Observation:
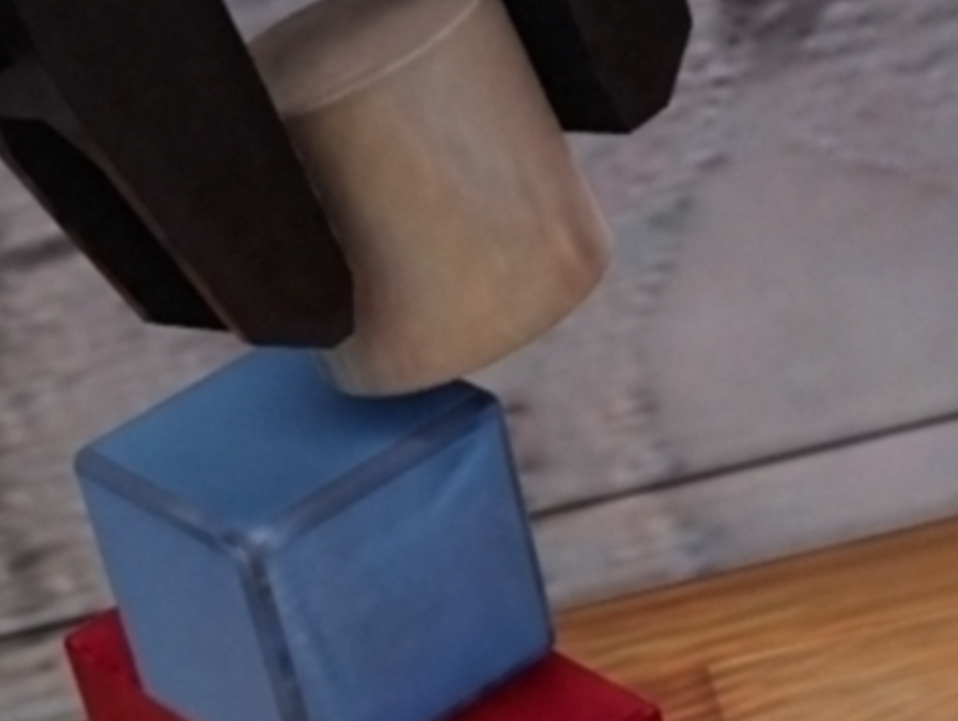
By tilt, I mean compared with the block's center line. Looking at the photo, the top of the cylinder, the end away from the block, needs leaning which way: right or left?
right

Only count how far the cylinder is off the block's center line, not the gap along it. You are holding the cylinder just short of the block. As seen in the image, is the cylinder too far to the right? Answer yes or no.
Yes

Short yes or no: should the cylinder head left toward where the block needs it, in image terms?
Yes

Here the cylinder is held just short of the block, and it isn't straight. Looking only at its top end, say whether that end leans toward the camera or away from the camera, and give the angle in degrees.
Away from the camera, 7°

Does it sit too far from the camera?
Yes.

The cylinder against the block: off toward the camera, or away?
away

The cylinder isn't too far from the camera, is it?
Yes, it is.
